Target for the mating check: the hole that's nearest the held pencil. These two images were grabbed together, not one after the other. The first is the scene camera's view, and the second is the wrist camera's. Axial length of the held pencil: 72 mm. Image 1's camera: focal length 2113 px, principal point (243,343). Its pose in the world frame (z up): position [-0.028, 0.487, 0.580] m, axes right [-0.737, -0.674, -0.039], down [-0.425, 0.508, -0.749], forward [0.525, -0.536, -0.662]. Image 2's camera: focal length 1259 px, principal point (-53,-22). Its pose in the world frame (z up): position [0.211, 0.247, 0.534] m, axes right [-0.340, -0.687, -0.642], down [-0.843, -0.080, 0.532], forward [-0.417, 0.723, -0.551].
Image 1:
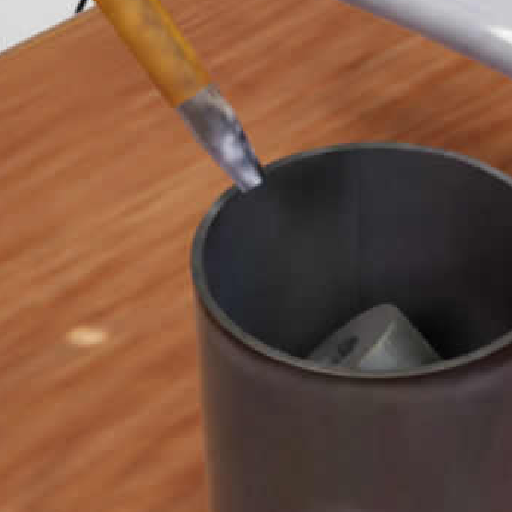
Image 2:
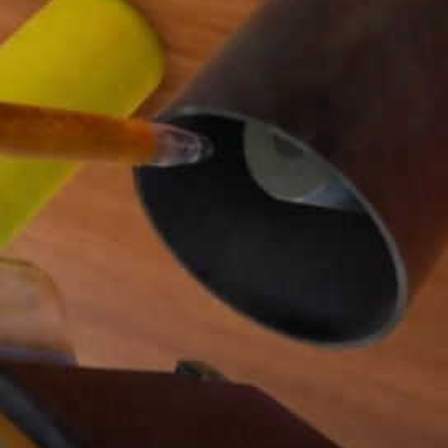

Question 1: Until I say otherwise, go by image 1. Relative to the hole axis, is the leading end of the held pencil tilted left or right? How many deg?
7° left

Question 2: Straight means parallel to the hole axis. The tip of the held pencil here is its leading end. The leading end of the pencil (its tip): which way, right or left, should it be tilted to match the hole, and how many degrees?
Right, 7°

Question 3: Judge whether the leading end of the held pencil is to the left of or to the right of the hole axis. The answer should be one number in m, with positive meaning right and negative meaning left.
0.0064
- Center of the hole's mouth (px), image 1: (335,356)
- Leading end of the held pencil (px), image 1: (255,183)
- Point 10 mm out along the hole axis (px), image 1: (281,295)
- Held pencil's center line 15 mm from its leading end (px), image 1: (181,78)
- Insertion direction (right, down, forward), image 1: [0.65, 0.72, 0.22]
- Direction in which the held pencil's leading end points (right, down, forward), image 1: [0.57, 0.80, 0.21]
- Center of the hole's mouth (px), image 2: (291,136)
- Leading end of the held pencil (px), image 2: (203,148)
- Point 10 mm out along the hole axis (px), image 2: (244,127)
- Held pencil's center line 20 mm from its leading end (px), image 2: (100,139)
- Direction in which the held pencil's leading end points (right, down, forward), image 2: [0.77, 0.15, 0.62]
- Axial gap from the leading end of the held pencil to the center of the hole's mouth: 0.0222 m
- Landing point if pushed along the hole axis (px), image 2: (312,168)
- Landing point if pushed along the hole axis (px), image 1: (376,322)

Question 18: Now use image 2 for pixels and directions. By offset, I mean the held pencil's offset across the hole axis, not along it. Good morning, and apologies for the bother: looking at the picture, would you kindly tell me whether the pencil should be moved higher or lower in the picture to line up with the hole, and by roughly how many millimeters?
Higher, by 4.0 mm

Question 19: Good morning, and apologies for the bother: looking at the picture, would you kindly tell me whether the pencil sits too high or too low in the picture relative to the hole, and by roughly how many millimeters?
Too low, by 4.0 mm

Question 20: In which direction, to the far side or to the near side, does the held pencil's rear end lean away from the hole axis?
Near side

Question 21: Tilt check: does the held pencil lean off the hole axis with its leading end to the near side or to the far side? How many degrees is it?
6° to the far side
